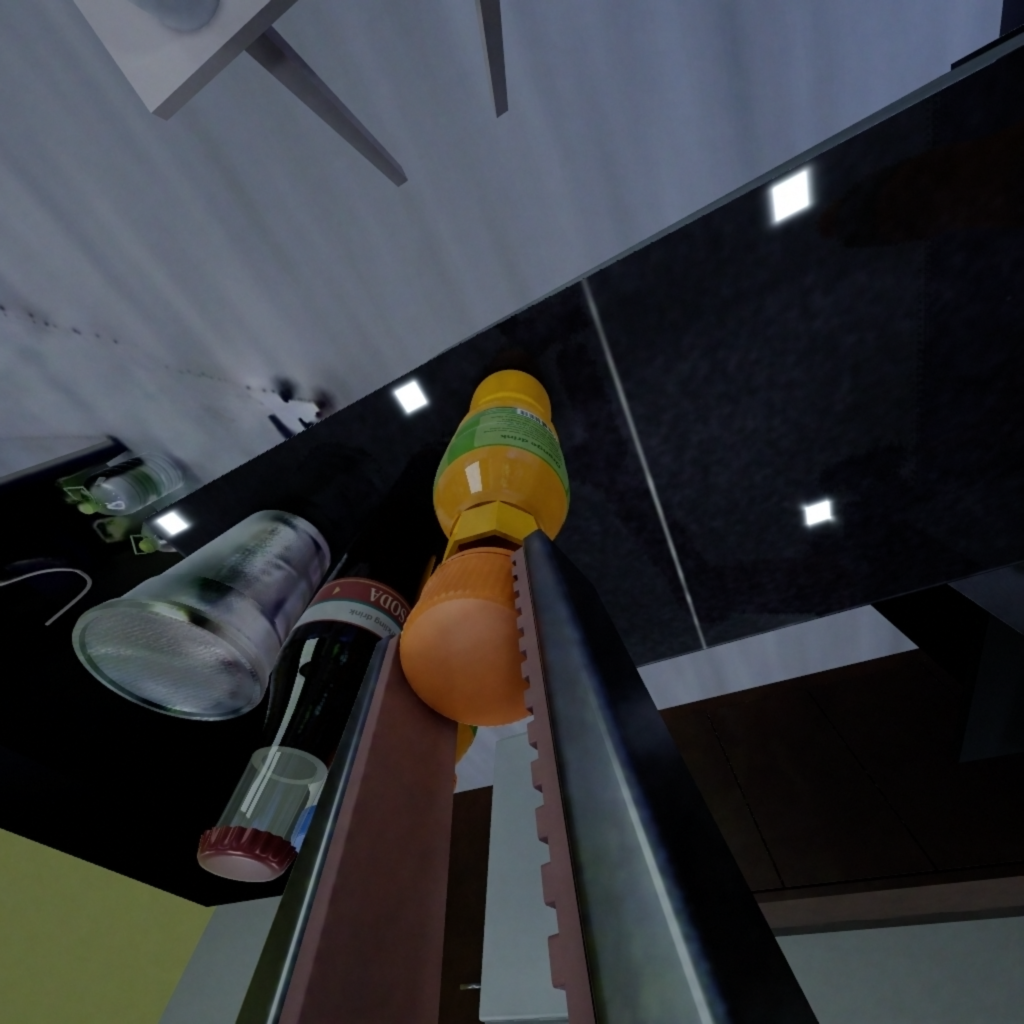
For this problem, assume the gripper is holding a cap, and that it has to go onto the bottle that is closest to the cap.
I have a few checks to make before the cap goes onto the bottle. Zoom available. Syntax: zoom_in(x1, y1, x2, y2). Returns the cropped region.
zoom_in(350, 510, 600, 760)
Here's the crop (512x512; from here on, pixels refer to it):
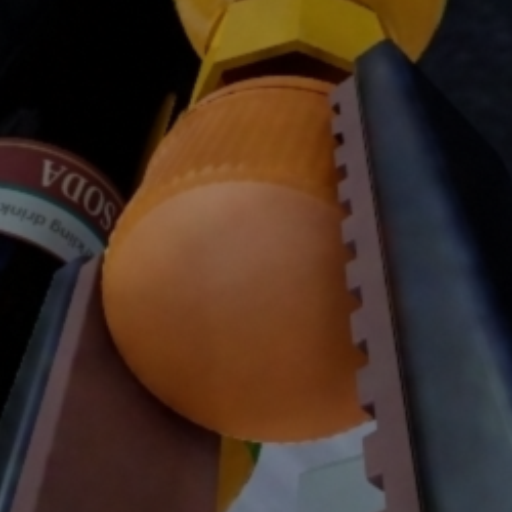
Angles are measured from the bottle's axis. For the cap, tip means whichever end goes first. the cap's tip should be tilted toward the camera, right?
yes
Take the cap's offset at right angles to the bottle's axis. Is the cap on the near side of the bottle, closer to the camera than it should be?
No
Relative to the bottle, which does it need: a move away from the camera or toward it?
toward
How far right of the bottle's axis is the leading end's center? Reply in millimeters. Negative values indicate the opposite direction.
0.8
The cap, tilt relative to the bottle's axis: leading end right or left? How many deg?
7° right
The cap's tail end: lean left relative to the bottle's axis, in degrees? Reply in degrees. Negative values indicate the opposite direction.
7
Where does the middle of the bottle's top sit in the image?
(293, 131)
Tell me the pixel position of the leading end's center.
(292, 210)
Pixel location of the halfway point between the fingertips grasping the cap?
(273, 232)
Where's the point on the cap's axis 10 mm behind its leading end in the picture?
(274, 266)
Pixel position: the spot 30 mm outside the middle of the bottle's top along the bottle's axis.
(269, 353)
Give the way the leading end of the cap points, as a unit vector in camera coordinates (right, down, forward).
[0.12, -0.29, 0.95]
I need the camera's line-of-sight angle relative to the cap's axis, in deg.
34
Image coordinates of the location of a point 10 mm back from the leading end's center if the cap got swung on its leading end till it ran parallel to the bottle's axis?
(284, 285)
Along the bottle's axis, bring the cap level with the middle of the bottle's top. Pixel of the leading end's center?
(298, 143)
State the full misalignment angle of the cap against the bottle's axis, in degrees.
15
